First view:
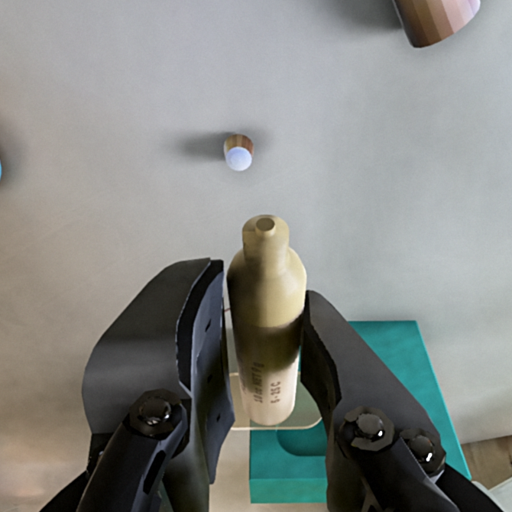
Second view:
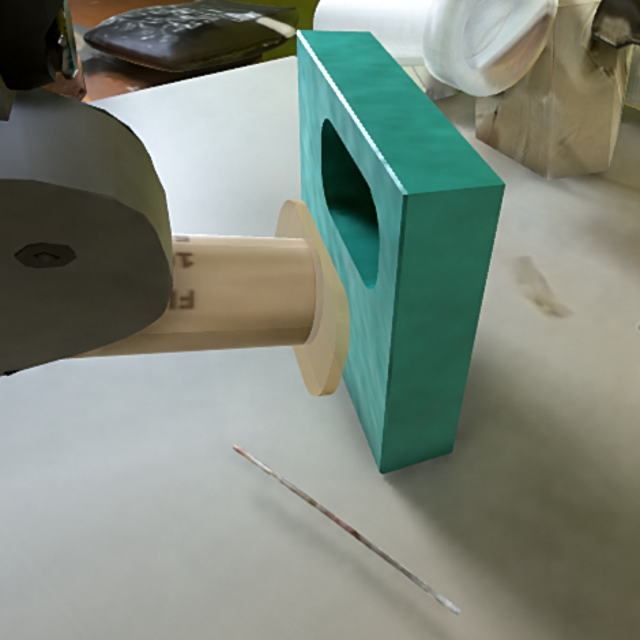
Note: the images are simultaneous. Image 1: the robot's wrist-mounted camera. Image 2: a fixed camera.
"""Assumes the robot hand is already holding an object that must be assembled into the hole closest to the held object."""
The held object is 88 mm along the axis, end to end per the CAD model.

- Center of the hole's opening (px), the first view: [333, 426]
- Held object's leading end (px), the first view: [268, 401]
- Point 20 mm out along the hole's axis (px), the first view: [338, 393]
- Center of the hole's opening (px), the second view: [346, 200]
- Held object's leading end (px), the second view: [312, 291]
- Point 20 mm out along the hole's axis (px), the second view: [243, 211]
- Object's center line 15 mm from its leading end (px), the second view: [218, 292]
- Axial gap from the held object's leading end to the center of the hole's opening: 13 mm
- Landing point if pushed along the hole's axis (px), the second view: [382, 279]
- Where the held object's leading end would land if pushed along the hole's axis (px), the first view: [268, 421]
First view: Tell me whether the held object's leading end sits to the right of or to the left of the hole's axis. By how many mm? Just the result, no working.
Left, 24 mm
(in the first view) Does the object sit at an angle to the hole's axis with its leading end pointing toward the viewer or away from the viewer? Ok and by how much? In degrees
Away, 12 degrees
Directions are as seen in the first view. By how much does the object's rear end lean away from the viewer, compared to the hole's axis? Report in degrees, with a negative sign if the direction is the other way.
-12
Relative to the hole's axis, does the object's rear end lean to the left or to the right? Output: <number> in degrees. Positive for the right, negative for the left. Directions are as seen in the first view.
1
